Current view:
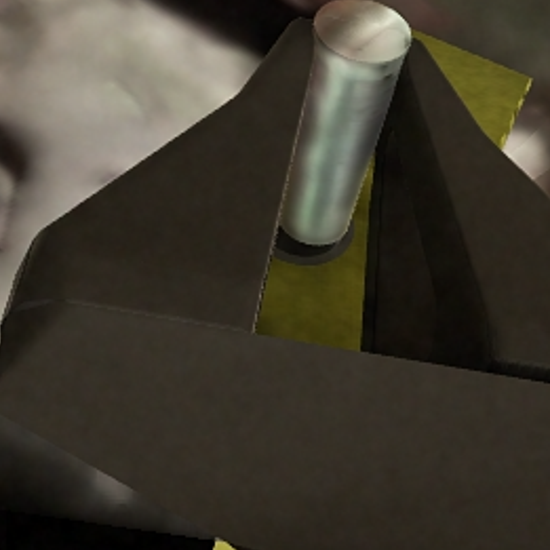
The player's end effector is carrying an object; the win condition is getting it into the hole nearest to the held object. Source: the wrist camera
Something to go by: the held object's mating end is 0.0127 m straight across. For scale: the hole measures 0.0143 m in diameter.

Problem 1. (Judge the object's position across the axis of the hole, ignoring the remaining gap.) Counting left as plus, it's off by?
-2 mm
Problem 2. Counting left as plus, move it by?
2 mm
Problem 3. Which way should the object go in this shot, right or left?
It should go left.
